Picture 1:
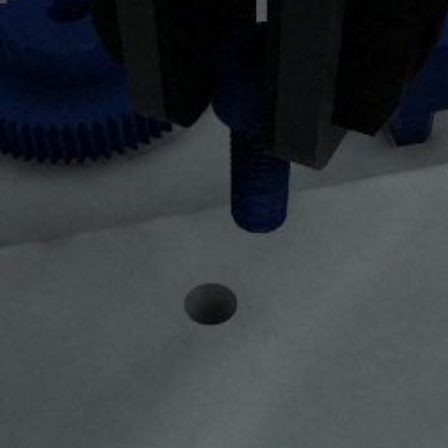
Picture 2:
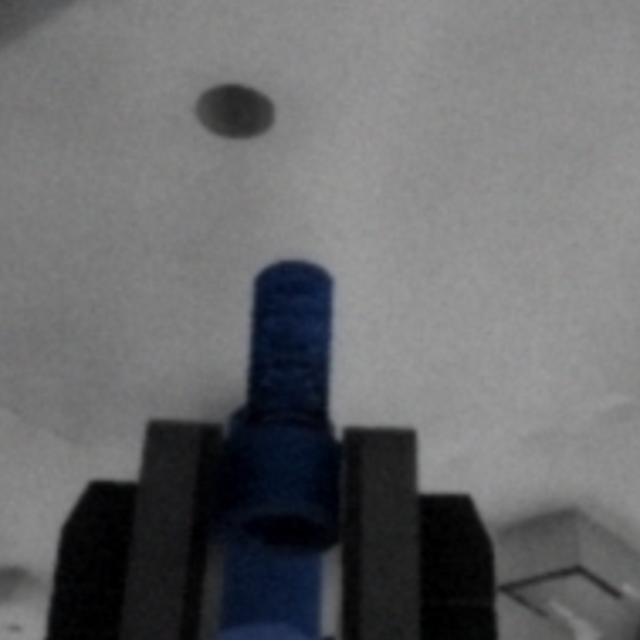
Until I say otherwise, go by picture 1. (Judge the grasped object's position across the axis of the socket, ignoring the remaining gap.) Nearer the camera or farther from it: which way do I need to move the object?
Farther from it.
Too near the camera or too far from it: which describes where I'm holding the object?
Too near the camera.
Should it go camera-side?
No.
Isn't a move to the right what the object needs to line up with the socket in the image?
No
